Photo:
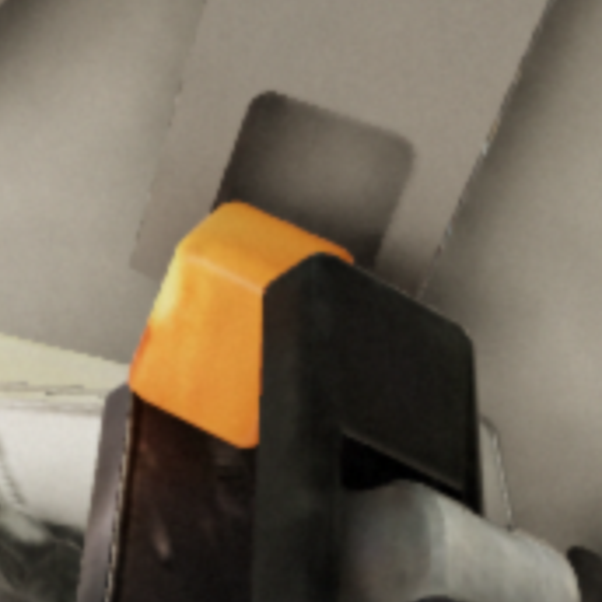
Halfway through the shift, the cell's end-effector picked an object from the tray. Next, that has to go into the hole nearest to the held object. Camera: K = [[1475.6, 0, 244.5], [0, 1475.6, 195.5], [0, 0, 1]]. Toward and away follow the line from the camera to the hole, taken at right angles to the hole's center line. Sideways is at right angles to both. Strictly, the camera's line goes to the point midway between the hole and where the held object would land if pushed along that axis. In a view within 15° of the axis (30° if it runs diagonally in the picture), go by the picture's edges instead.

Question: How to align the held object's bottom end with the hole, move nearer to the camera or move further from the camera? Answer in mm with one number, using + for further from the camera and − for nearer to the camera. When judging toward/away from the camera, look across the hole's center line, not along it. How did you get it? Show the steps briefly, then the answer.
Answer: Leading end at (264, 297), hole at (302, 203)
Gap along the axis ≈ 2.5 mm
Pushed straight in, it lands at (273, 284)
Its miss has a component of 84.5 px further from the camera
Scale that way ≈ 7.58 px/mm
Offset = 84.5 / 7.58 = 11.1 mm
Answer: -11.1
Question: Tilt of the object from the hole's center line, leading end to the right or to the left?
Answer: right
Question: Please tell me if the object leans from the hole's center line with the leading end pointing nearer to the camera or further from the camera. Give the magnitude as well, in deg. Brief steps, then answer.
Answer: If it were straight, the object would be seen about 40° from end-on
It's seen about 37° from end-on
Its back end leans 40 - 37 = 3° nearer to the camera, so its leading end points further from the camera
Answer: 3 degrees further
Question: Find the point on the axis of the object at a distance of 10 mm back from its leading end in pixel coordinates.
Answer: (221, 337)
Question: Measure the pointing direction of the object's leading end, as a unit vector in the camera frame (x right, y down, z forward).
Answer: [0.45, -0.35, 0.82]
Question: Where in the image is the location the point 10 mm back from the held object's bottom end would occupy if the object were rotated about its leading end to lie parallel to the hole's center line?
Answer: (230, 351)
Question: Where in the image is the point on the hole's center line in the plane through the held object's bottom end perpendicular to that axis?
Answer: (294, 215)
